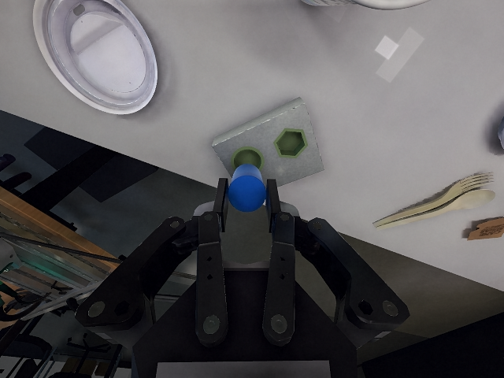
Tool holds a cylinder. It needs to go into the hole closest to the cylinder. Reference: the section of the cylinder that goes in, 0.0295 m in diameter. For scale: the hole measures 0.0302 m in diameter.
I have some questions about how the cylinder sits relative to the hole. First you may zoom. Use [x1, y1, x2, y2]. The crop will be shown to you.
[180, 90, 330, 240]
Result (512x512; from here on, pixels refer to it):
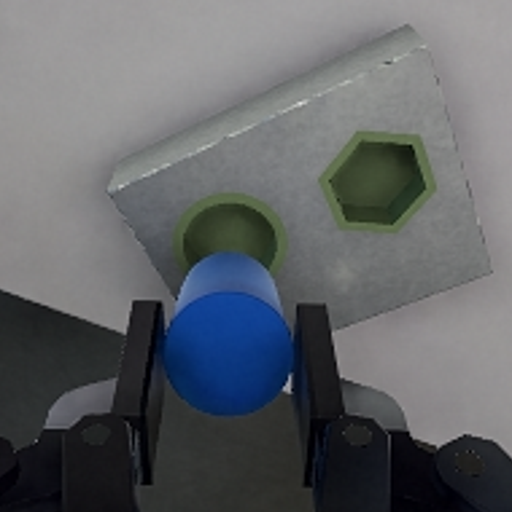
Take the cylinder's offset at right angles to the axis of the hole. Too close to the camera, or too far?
Too far.
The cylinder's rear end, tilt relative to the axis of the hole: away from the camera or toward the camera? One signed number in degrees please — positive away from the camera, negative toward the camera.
-20
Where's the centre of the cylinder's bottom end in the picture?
[228, 298]
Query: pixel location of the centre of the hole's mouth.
[229, 246]
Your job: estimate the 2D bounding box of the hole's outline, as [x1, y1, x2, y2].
[182, 202, 276, 286]
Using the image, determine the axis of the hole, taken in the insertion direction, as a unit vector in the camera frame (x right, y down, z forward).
[-0.01, -0.59, 0.81]
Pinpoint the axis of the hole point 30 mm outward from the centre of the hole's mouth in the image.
[228, 296]
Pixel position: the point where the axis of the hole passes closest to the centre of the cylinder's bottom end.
[229, 273]
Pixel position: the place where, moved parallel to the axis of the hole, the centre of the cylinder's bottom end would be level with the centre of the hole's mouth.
[229, 270]
